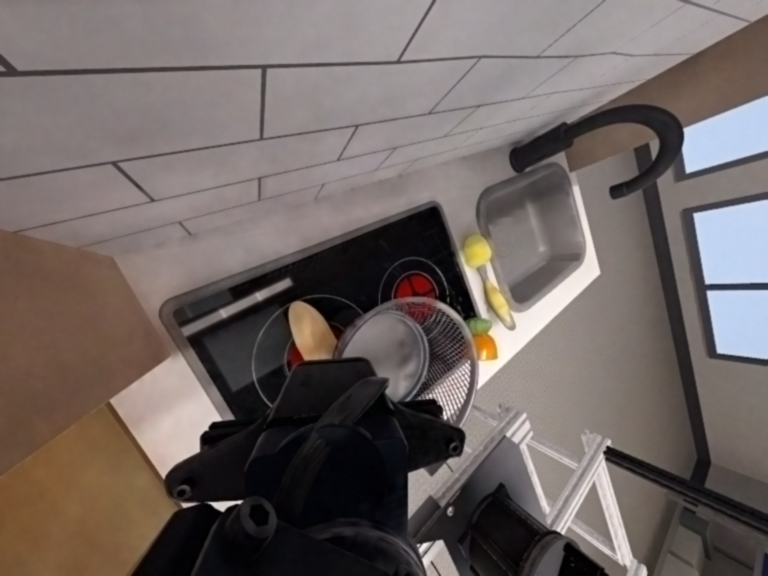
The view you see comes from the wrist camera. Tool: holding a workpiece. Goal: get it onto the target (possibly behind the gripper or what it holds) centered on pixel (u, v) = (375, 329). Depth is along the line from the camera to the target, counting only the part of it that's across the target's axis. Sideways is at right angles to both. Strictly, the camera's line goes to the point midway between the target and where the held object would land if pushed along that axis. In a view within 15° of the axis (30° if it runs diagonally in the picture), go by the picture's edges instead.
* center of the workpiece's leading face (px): (382, 359)
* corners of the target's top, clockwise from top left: (167, 309), (437, 203), (486, 340), (287, 507)
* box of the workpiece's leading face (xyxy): [331, 309, 425, 411]
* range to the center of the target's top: 24.5 cm
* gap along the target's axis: 38.8 mm
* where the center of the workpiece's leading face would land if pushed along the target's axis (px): (363, 350)
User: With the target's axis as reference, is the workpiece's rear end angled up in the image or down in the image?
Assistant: down
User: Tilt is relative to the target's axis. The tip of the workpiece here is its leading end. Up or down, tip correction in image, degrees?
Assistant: Down 4°
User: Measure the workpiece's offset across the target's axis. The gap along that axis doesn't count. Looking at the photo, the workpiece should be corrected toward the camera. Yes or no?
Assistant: No
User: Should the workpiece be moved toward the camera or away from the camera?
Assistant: away from the camera
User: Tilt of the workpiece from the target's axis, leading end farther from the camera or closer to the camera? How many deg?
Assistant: farther, 2°
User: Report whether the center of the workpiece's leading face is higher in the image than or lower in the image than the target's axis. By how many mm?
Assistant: lower, 22.5 mm
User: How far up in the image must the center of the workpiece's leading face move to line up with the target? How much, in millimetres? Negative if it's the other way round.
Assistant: 22.5
